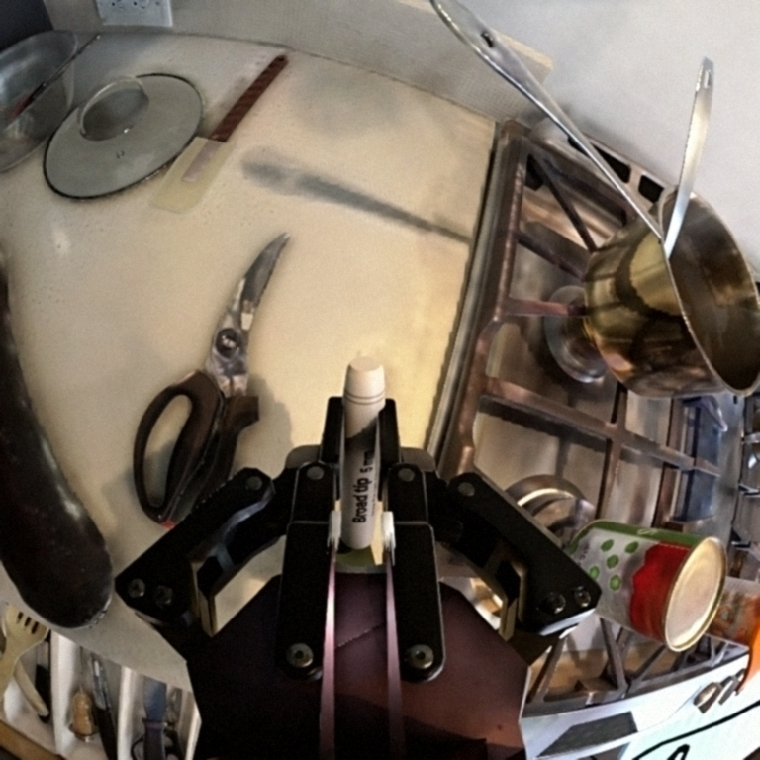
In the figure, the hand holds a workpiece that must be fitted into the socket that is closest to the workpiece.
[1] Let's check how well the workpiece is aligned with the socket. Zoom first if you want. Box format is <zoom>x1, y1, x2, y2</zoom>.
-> <zoom>280, 440, 450, 610</zoom>
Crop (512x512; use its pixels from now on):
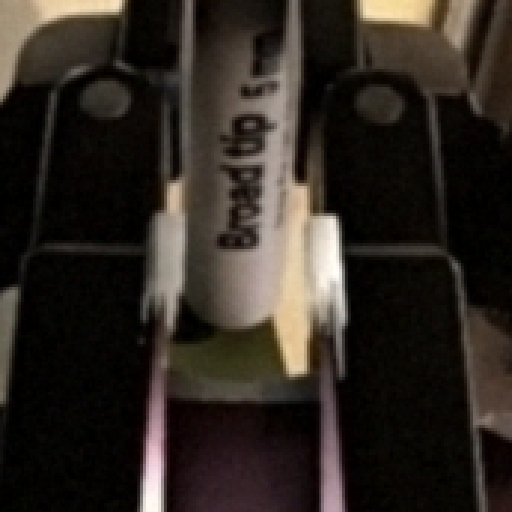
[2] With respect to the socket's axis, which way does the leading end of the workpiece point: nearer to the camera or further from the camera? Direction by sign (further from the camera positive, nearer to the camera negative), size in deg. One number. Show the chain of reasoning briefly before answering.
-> If it were straight, the workpiece would be seen about 58° from end-on
It's seen about 35° from end-on
Its back end leans 58 - 35 = 23° nearer to the camera, so its leading end points further from the camera
Answer: 23
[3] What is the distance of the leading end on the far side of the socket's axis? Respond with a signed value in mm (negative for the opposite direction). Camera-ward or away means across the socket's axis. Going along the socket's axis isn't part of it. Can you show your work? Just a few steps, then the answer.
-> Leading end at (232, 287), socket at (168, 310)
Gap along the axis ≈ 7.0 mm
Pushed straight in, it lands at (221, 317)
Its miss has a component of 12.2 px further from the camera
Scale that way ≈ 3.05 px/mm
Offset = 12.2 / 3.05 = 4.0 mm
Answer: 4.0
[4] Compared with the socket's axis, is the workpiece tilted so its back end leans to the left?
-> yes
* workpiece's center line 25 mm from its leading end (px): (236, 201)
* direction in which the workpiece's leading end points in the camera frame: [-0.06, 0.84, 0.53]
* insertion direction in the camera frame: [-0.33, 0.93, 0.17]
